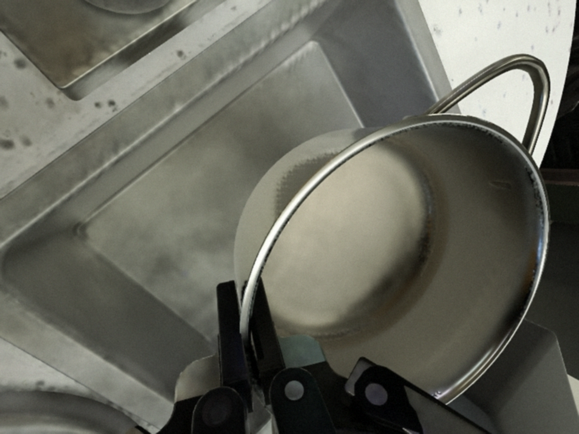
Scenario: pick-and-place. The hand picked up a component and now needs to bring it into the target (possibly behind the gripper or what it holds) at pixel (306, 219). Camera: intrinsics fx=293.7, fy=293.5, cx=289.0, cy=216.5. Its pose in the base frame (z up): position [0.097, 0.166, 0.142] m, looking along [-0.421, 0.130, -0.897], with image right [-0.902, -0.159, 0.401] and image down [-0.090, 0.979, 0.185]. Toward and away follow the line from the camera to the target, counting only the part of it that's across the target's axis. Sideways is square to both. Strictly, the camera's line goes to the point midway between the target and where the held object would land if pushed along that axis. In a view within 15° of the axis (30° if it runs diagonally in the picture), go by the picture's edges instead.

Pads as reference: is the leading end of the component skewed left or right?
left
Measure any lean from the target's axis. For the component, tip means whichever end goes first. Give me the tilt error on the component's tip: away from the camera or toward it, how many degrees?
Away from the camera, 2°
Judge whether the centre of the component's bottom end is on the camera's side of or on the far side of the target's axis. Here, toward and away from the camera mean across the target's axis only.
far side
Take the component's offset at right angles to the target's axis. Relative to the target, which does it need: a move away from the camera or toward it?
toward
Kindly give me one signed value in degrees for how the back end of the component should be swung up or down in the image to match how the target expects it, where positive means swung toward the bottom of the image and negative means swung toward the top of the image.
-8°
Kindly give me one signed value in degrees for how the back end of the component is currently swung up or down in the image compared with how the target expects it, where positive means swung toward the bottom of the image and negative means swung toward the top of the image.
+8°
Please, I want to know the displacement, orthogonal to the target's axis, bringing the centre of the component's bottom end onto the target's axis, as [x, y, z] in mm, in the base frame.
[18.1, -8.7, 0.0]
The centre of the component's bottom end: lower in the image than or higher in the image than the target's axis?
lower
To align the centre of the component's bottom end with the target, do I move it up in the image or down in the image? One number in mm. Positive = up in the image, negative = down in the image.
3.3
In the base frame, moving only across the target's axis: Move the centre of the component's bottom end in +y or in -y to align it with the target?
-y
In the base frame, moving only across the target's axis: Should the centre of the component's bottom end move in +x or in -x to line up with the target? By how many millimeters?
+x, 18.1 mm
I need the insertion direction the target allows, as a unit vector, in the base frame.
[0.00, 0.00, -1.00]
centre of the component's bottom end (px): [339, 240]
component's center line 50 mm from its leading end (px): [398, 286]
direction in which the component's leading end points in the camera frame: [-0.31, -0.30, 0.90]
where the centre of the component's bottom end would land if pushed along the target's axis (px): [331, 236]
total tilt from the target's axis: 8 degrees
